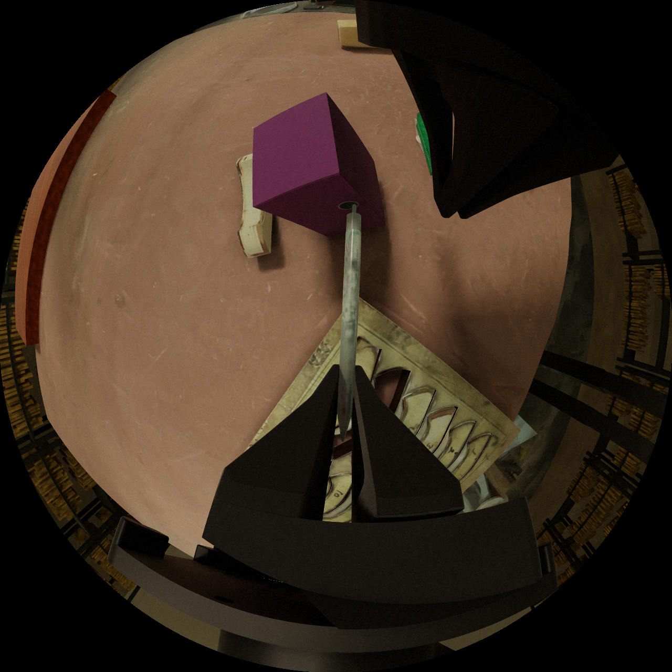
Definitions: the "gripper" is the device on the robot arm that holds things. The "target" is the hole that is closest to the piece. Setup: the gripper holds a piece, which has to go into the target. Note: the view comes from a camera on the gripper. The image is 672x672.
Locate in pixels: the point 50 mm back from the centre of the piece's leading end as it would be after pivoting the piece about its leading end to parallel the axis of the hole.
(366, 299)
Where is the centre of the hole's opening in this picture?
(348, 205)
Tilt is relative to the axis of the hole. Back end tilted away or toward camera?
toward
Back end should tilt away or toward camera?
away
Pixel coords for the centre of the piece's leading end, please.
(354, 204)
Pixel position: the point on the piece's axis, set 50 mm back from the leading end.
(350, 298)
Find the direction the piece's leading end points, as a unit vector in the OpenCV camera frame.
[0.05, -1.00, -0.01]
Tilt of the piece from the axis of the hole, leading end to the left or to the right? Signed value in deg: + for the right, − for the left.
8
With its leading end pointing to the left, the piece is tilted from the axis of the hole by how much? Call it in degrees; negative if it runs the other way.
-8
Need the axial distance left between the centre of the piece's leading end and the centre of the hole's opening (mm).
3.2 mm
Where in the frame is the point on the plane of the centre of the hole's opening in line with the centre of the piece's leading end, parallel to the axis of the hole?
(353, 199)
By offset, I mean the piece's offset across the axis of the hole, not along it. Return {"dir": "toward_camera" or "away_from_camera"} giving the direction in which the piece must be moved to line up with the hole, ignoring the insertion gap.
{"dir": "away_from_camera"}
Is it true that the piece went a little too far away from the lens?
No
